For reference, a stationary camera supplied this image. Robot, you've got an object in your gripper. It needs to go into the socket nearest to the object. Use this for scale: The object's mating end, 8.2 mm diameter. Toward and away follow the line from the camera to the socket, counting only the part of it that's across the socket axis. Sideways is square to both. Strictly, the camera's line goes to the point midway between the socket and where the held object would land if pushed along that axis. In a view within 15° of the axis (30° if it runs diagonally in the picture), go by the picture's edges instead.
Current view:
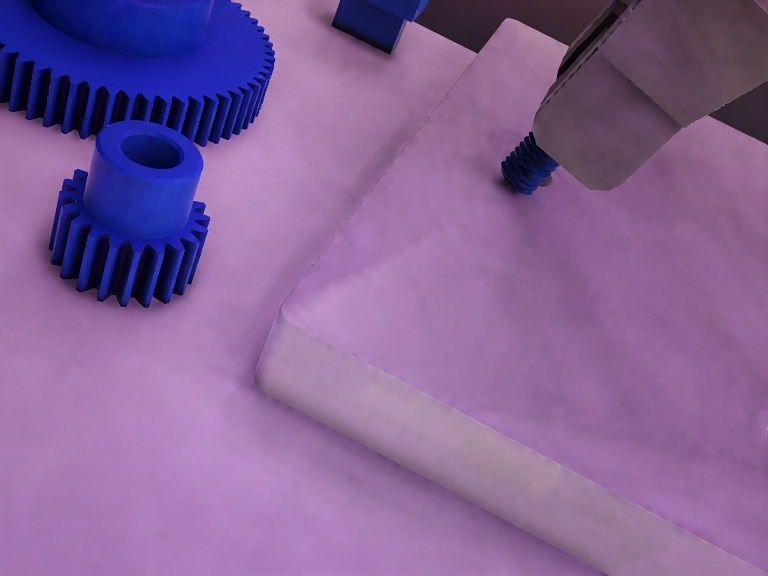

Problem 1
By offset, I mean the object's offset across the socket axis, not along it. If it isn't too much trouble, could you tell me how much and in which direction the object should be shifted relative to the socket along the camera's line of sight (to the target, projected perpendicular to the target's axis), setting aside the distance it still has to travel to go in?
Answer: 8.5 mm away from the camera

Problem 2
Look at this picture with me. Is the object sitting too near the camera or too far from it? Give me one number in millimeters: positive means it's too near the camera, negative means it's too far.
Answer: +8.5 mm

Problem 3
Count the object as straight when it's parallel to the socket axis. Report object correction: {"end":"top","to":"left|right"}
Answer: {"end":"top","to":"left"}

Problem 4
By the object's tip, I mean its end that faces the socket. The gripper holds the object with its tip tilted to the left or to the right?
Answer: The tip is tilted to the left.

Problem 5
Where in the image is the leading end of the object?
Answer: [515, 178]

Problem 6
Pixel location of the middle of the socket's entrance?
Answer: [531, 171]

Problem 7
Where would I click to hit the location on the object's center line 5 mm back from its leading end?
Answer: [533, 160]

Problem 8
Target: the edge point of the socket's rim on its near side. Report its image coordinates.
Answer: [526, 181]

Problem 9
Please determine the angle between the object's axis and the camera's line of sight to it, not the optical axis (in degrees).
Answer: 67.2

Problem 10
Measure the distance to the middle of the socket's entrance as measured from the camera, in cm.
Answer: 19.7 cm

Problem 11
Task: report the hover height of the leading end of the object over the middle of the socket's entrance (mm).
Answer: 1.3

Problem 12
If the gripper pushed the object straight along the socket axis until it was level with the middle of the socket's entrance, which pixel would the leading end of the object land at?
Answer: [512, 184]
